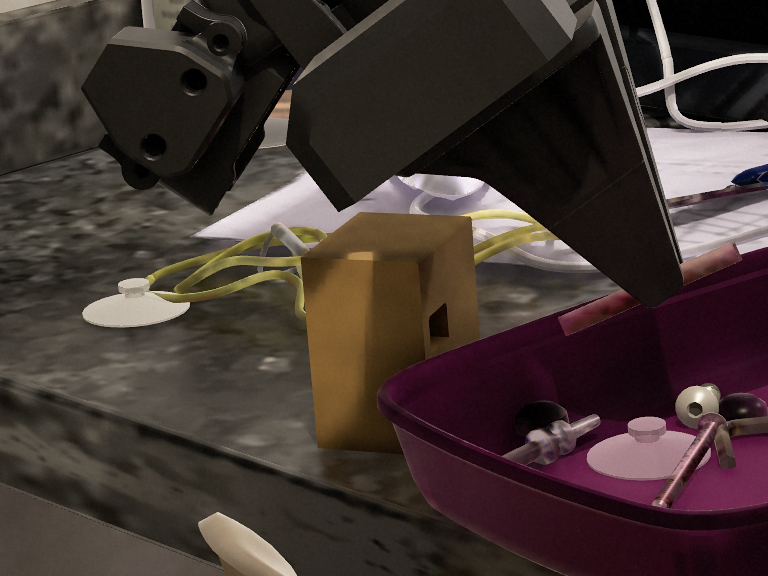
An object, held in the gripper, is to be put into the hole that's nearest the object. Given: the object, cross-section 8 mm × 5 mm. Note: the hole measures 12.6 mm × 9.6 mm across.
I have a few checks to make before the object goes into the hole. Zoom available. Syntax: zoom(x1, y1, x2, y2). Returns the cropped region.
zoom(400, 190, 720, 510)
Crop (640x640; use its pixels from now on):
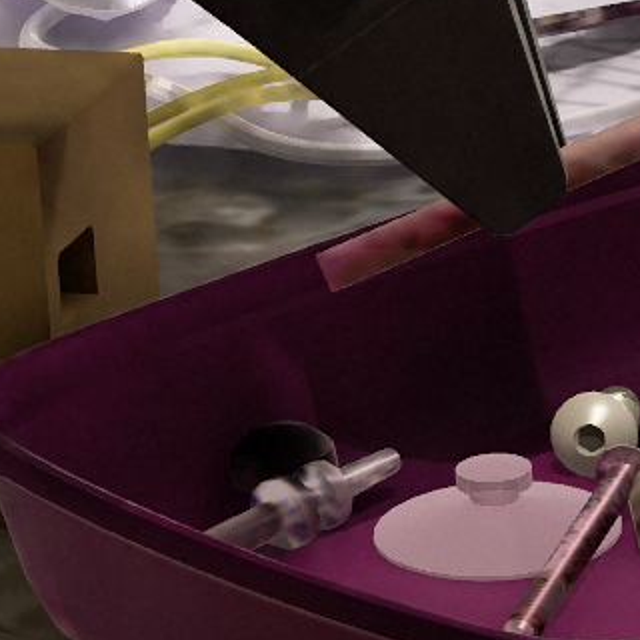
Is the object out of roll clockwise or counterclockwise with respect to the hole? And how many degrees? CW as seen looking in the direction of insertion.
Clockwise, 14.4°
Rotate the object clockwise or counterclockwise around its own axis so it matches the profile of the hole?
Counterclockwise
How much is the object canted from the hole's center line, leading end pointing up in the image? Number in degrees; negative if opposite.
-26.3
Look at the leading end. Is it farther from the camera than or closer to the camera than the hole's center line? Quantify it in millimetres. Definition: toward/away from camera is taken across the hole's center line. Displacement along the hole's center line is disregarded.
Closer, 0.2 mm
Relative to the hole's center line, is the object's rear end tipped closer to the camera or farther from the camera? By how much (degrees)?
Farther, 7.8°
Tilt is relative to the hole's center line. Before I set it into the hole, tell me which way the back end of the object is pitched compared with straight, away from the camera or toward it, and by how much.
Away from the camera by 7.8°
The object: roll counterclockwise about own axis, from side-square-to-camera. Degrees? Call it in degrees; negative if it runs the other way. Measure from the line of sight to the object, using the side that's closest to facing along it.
-0.9
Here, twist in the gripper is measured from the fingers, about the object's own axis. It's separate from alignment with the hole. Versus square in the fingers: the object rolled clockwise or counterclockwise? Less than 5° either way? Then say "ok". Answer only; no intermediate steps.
Clockwise
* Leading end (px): (328, 272)
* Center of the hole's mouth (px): (77, 275)
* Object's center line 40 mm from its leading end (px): (628, 142)
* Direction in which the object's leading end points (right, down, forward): [-0.89, 0.40, 0.22]
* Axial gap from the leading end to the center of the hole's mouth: 32.9 mm
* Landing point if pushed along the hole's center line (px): (78, 258)
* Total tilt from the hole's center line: 27.3°
